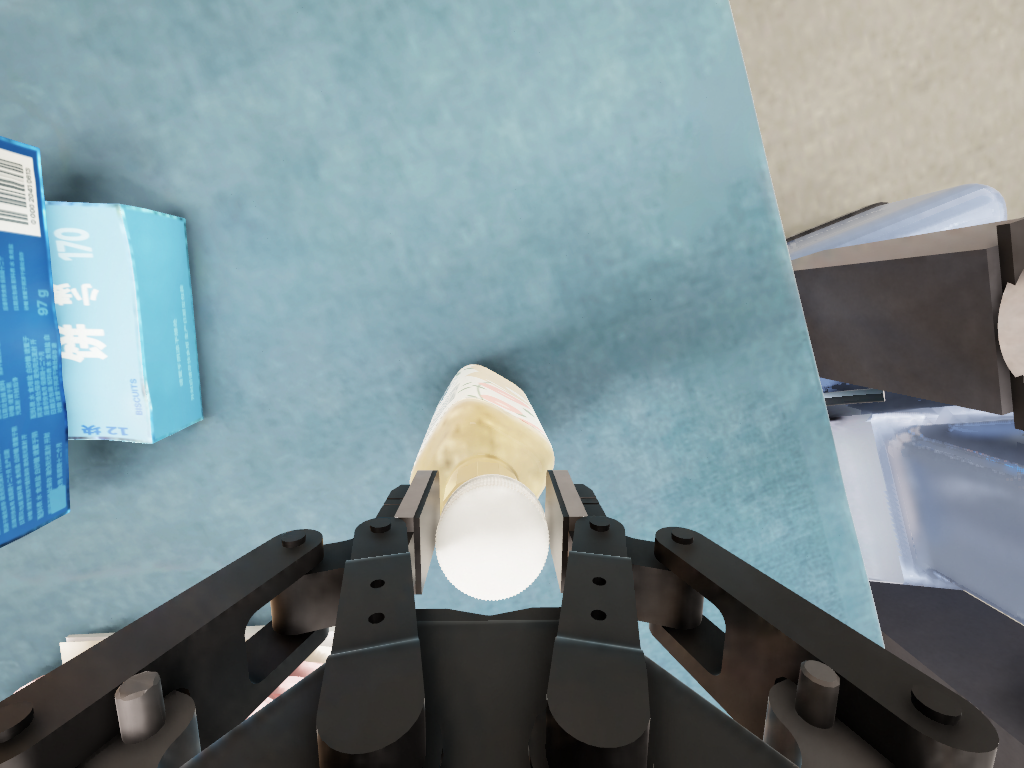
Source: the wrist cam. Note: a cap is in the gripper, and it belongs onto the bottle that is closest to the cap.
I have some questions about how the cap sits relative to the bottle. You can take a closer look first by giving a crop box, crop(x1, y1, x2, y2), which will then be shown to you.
crop(420, 460, 580, 620)
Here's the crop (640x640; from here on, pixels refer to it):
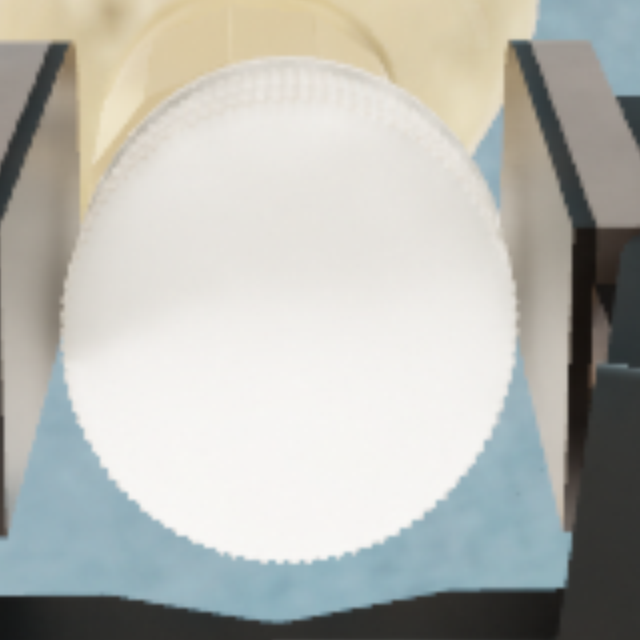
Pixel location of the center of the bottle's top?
(255, 223)
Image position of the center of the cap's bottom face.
(291, 272)
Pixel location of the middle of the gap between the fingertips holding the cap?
(289, 176)
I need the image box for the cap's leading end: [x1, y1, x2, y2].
[76, 55, 504, 493]
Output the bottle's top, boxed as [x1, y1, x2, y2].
[84, 63, 423, 380]
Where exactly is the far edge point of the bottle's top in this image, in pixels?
(263, 382)
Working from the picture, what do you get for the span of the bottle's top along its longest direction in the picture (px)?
344
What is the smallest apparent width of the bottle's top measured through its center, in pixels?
316
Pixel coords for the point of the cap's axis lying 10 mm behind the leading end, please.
(290, 299)
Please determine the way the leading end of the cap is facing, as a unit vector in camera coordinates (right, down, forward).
[-0.04, 0.09, 1.00]
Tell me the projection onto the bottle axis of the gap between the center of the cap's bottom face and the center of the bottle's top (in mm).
9.4
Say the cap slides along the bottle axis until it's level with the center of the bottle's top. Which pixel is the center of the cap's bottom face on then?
(288, 223)
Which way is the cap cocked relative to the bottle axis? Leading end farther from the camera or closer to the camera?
Farther
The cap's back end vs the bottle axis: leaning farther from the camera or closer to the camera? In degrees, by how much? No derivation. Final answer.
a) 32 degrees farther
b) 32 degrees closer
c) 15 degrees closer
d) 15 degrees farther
c
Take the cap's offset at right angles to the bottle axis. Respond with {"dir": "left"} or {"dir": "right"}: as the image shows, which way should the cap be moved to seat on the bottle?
{"dir": "left"}
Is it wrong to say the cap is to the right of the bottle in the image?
No
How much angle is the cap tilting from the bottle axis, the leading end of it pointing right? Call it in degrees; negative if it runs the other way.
1
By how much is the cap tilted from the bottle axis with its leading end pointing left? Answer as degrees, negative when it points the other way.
-1
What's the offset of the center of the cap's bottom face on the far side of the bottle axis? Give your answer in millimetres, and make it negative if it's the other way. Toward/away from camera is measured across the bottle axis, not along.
0.2
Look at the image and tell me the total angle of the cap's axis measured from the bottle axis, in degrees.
15
